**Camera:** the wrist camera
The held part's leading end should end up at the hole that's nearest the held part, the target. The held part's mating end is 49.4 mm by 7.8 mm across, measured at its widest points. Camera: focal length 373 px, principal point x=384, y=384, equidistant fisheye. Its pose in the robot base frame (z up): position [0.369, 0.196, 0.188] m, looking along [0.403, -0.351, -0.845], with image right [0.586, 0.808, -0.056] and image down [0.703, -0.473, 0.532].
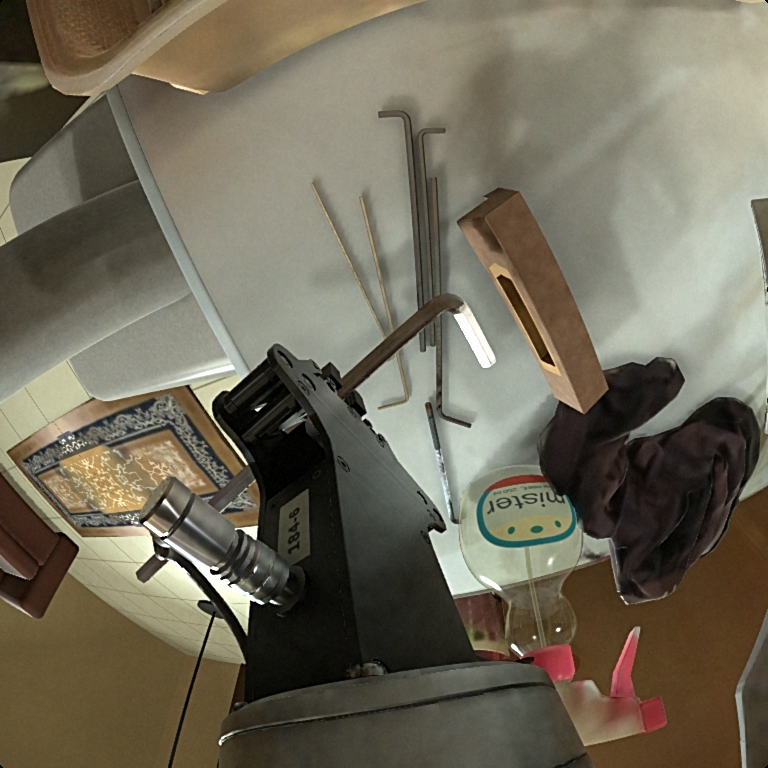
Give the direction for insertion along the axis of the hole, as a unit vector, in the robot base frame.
[0.00, 0.92, -0.38]
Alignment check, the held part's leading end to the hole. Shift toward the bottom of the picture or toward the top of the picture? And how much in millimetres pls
16.6 mm down
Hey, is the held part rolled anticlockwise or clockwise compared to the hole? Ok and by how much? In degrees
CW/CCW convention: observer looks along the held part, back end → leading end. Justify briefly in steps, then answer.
Across its leading end, its midline runs from x=462, y=296 to x=490, y=342
Matched to the hole, that would run from x=461, y=296 to x=490, y=342
So it's rolled about 1° clockwise
So: 1° clockwise
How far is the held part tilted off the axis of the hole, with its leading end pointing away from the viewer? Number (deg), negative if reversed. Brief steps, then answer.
If it were straight, the held part would be seen about 73° from end-on
It's seen about 69° from end-on
Its back end leans 73 - 69 = 4° toward the viewer, so its leading end points away from the viewer
So: +4
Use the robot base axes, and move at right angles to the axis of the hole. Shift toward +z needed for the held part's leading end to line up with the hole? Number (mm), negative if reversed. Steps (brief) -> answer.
Move toward the bottom of the picture ≈ 16.6 mm, along [0.88, 0.18, 0.43]
Move away from the viewer ≈ -21.5 mm, along [0.47, -0.34, -0.82]
z: 16.6 × 0.43 + -21.5 × -0.82 = 24.8 mm
So: +24.8
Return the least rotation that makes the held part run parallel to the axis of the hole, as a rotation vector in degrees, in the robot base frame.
[5, 0, 0]
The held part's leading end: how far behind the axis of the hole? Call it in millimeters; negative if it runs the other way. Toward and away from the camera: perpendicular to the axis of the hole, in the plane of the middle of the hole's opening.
+21.5
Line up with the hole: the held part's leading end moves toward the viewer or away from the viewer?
toward
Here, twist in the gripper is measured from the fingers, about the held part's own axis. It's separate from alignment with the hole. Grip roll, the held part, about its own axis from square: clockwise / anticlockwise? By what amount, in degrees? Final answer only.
2° clockwise
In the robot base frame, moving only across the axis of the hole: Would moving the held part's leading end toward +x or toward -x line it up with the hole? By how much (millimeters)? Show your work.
Move toward the bottom of the picture ≈ 16.6 mm, along [0.88, 0.18, 0.43]
Move away from the viewer ≈ -21.5 mm, along [0.47, -0.34, -0.82]
x: 16.6 × 0.88 + -21.5 × 0.47 = 4.5 mm
So: 4.5 mm +x
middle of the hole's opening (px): x=527, y=321
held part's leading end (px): x=476, y=320
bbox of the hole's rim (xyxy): [497, 274, 555, 366]
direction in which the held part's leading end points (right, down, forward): [0.74, -0.67, 0.07]
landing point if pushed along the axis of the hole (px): x=493, y=306
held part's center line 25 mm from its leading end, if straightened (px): x=440, y=351
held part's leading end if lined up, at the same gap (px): x=509, y=337
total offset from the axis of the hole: 27.1 mm
